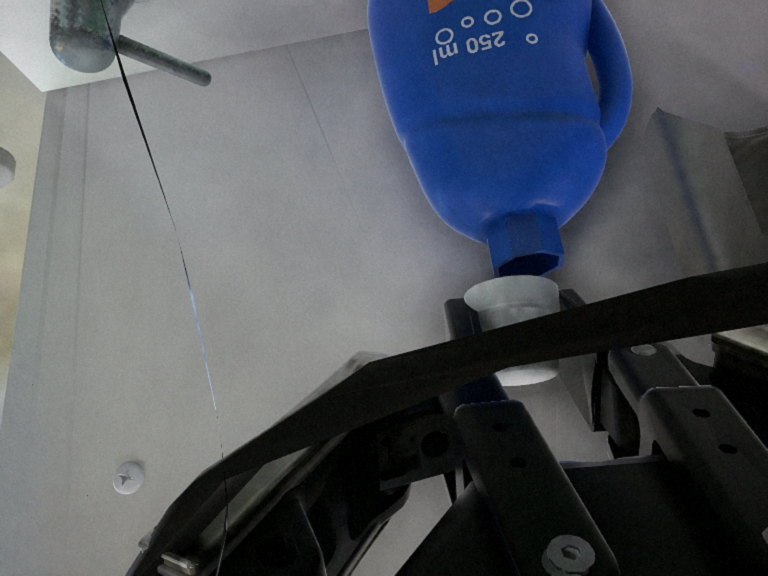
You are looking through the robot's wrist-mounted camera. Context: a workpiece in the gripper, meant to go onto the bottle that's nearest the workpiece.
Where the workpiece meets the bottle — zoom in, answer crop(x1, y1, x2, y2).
crop(410, 230, 640, 460)
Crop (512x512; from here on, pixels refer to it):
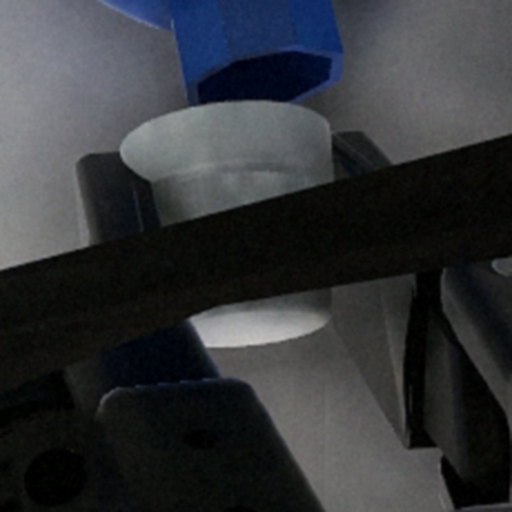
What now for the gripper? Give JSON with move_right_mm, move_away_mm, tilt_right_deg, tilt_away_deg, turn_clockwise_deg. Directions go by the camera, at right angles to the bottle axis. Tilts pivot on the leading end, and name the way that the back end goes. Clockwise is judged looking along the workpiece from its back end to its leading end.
{"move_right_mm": 6.1, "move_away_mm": -1.4, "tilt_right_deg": 3, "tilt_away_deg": 0, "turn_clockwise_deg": 0}
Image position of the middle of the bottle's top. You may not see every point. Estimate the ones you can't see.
[263, 81]
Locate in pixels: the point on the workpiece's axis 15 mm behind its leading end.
[240, 257]
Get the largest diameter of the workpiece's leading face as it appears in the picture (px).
211
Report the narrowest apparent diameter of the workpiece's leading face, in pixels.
73
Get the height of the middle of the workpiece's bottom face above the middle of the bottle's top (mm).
6
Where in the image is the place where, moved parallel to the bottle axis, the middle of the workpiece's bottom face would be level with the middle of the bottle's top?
[214, 96]
